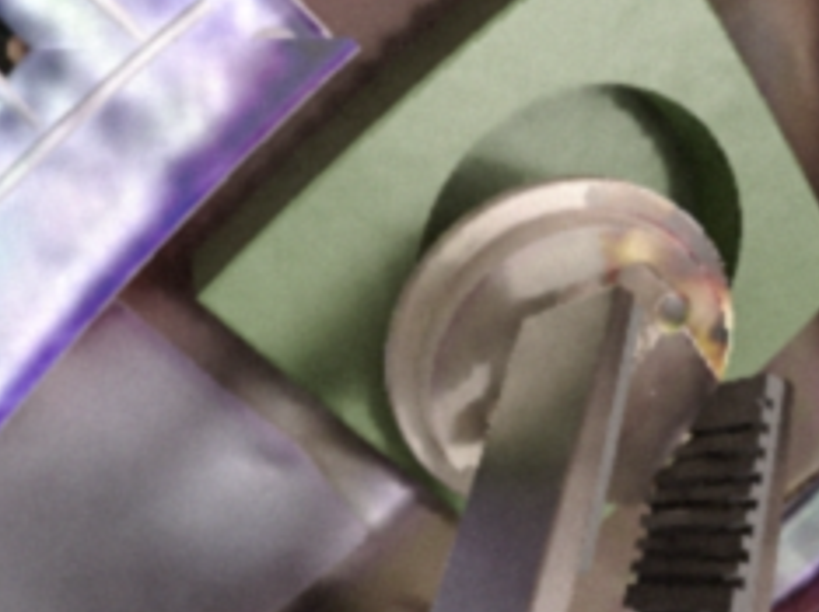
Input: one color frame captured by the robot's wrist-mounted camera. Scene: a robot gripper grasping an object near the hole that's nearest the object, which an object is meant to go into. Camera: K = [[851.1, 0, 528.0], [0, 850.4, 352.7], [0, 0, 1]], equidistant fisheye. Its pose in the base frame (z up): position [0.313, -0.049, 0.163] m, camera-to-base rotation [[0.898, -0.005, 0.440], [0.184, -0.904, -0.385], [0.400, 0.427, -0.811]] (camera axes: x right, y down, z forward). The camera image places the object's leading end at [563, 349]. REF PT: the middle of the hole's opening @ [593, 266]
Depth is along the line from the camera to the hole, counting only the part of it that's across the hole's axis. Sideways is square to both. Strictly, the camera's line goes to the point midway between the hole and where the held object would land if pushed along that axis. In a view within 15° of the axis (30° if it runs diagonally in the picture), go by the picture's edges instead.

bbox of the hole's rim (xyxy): [416, 84, 742, 427]
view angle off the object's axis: 33°
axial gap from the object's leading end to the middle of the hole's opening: 7.0 mm
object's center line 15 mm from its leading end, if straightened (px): [601, 386]
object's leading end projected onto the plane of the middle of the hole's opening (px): [548, 334]

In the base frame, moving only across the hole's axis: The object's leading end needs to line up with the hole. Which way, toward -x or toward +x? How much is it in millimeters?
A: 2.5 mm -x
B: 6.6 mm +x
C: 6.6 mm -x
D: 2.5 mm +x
B

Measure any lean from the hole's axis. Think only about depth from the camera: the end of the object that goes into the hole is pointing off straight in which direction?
Away from the camera

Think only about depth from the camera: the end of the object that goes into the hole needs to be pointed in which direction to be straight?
Toward the camera

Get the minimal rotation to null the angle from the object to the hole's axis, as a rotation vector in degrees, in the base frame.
[0, 6, 0]

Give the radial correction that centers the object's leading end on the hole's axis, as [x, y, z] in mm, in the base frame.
[6.6, 14.3, 0.0]

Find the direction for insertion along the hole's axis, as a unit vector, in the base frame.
[0.00, 0.00, -1.00]
